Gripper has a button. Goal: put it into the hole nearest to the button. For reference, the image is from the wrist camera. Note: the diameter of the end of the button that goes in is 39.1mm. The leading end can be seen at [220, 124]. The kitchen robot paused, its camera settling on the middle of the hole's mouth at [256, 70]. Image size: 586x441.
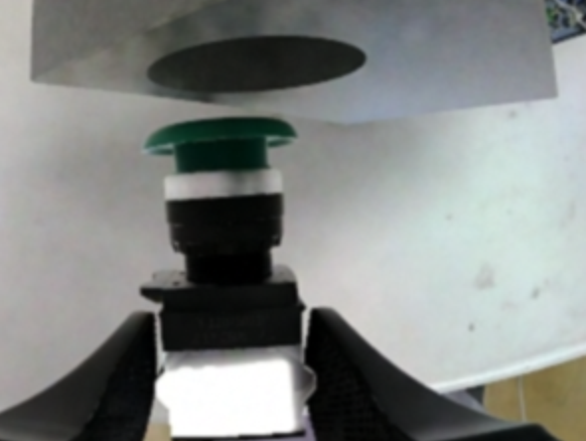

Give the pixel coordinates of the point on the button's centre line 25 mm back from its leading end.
[226, 224]
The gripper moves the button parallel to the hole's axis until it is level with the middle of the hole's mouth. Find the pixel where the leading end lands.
[218, 96]
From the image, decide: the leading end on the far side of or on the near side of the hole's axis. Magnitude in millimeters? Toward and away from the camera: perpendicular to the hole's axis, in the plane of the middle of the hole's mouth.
25.3 mm to the far side
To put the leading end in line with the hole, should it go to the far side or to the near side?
near side
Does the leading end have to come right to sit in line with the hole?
yes
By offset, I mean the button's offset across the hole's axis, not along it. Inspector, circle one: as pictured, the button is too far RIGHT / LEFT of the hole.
Left
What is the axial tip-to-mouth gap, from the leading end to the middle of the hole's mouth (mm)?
6.9
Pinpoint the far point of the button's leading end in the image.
[223, 132]
